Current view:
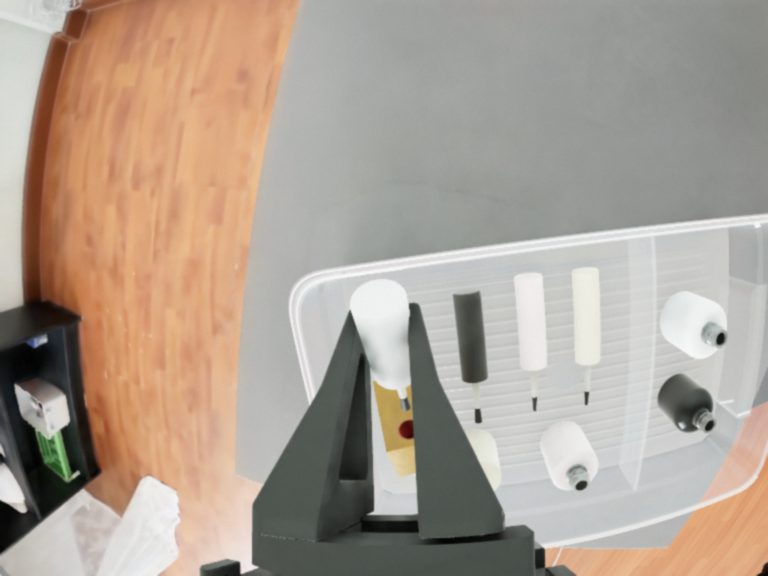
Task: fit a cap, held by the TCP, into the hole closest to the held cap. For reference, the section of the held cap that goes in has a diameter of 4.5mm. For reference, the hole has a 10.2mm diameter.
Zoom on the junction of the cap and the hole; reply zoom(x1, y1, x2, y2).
zoom(370, 370, 470, 470)
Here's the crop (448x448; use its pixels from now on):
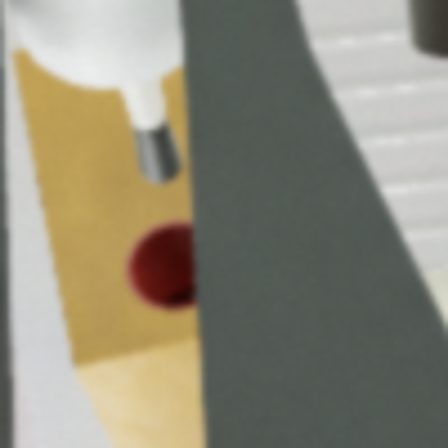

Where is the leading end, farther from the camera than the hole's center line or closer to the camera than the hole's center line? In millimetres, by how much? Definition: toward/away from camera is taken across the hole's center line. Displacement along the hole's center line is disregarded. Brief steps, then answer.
Leading end at (161, 165), hole at (176, 265)
Gap along the axis ≈ 17.5 mm
Pushed straight in, it lands at (185, 242)
Its miss has a component of 19.5 px farther from the camera
Scale that way ≈ 7.84 px/mm
Offset = 19.5 / 7.84 = 2.5 mm
Answer: farther, 2.5 mm

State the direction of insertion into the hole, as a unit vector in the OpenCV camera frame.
[0.20, 0.73, 0.66]

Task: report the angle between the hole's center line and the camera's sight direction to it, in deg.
28°

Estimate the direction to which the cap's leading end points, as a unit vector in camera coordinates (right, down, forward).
[0.17, 0.71, 0.68]
